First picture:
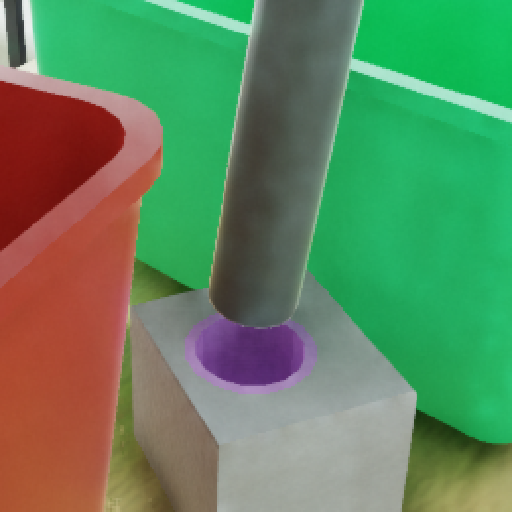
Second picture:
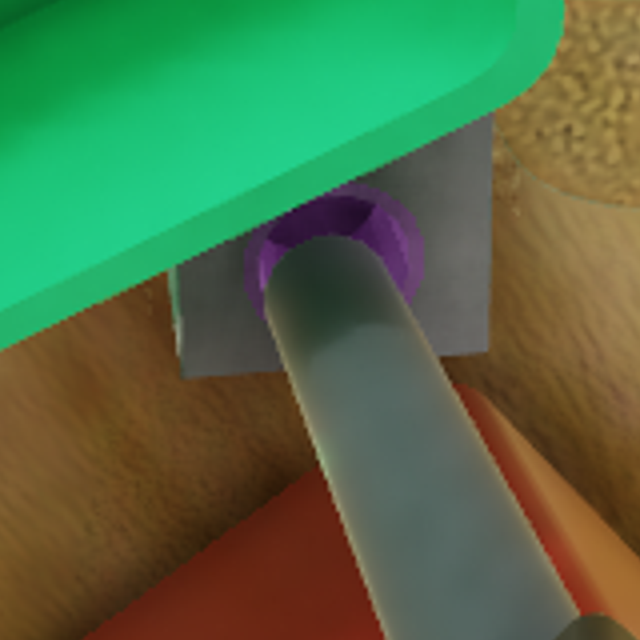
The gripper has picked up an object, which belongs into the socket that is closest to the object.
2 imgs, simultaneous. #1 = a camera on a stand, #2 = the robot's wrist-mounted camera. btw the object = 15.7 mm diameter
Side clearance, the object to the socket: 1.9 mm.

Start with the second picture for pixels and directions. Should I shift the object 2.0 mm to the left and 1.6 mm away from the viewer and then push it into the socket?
No. That move goes the wrong way. Tilt the object's rear end 3.7 deg to the left and 5.9 deg away from the viewer, pivoting on its leading end. Move the object 2.0 mm to the right and 1.6 mm away from the viewer. Then push it straight in.
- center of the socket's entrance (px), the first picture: (250, 349)
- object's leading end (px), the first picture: (251, 304)
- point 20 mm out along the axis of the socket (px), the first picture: (253, 256)
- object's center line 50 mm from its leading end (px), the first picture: (300, 45)
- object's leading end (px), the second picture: (325, 290)
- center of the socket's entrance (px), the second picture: (334, 264)
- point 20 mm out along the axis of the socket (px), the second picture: (360, 347)
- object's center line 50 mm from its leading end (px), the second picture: (418, 491)
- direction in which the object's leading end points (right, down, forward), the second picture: [-0.15, -0.28, 0.95]
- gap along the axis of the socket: 7.9 mm
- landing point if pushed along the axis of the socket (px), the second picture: (316, 259)
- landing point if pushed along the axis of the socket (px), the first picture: (249, 339)
